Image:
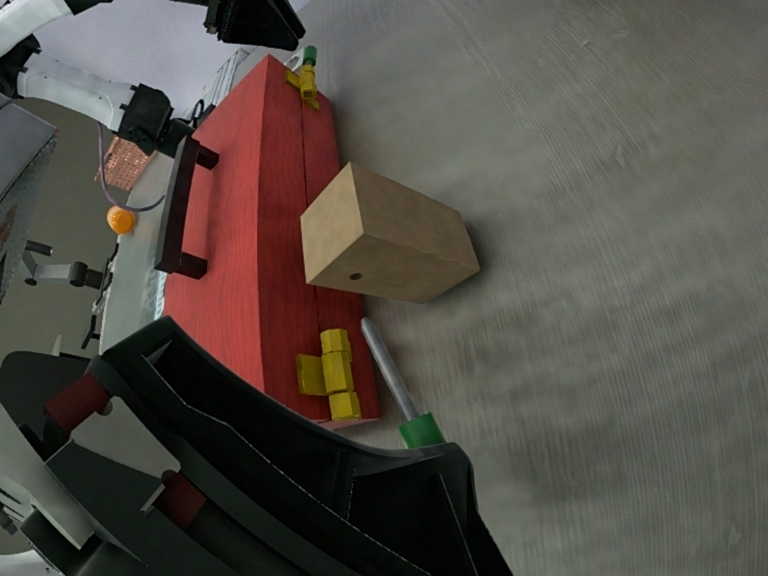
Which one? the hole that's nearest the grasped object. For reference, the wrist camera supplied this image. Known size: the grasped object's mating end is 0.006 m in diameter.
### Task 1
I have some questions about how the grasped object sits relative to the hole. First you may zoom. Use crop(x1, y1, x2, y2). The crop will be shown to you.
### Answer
crop(270, 220, 450, 400)
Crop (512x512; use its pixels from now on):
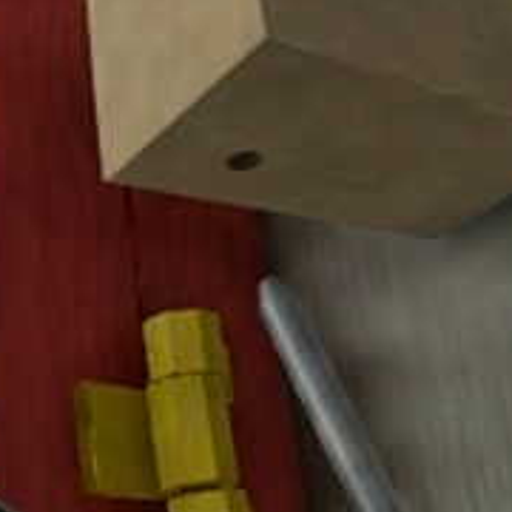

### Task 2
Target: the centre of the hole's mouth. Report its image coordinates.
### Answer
(245, 160)

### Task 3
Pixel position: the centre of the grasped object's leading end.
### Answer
(267, 281)

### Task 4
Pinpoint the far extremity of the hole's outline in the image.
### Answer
(246, 170)

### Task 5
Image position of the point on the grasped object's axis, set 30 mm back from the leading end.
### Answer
(352, 456)

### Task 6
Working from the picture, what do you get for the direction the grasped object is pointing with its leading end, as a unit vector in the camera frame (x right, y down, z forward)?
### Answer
[-0.42, -0.81, 0.41]

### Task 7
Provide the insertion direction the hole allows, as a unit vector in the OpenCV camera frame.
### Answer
[-0.19, -0.89, 0.42]

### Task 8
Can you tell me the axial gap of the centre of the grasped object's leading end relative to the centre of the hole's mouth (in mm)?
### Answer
23.3 mm

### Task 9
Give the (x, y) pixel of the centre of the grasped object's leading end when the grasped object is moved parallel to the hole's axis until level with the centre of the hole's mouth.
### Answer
(243, 148)

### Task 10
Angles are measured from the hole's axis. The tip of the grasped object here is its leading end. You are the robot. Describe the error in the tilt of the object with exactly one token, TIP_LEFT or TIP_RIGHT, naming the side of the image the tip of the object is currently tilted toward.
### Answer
TIP_LEFT

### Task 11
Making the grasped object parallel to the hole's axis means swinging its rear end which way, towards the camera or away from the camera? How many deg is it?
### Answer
Away, 1.3°

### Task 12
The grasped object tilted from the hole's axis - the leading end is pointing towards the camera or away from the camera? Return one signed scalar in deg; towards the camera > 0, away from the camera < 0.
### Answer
-1.3

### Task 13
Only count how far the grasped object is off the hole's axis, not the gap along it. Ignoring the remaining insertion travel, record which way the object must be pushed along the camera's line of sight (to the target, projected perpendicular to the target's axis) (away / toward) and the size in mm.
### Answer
Away, 4.4 mm

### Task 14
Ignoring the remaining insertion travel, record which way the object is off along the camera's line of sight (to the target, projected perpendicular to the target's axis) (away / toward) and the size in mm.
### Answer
Toward, 4.4 mm
